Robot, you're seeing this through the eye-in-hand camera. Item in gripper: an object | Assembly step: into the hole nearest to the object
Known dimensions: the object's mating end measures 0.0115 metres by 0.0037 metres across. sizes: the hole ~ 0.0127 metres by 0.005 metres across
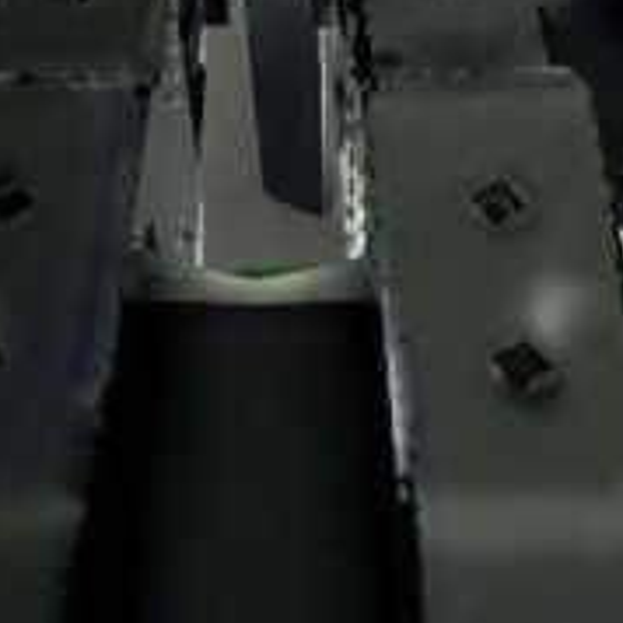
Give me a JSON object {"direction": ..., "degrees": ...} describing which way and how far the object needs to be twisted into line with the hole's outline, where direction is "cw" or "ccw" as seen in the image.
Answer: {"direction": "ccw", "degrees": 29}
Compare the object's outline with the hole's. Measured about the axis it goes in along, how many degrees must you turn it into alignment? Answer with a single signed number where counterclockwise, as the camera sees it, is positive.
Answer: +29 degrees
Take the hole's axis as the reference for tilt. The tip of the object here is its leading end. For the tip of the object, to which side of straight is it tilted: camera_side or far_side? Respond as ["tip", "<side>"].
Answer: ["tip", "camera_side"]
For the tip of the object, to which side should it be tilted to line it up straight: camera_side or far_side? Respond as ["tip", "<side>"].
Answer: ["tip", "far_side"]
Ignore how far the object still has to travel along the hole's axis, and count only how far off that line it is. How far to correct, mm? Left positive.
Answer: 3.8 mm
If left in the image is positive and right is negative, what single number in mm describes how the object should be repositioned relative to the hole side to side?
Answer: +3.8 mm
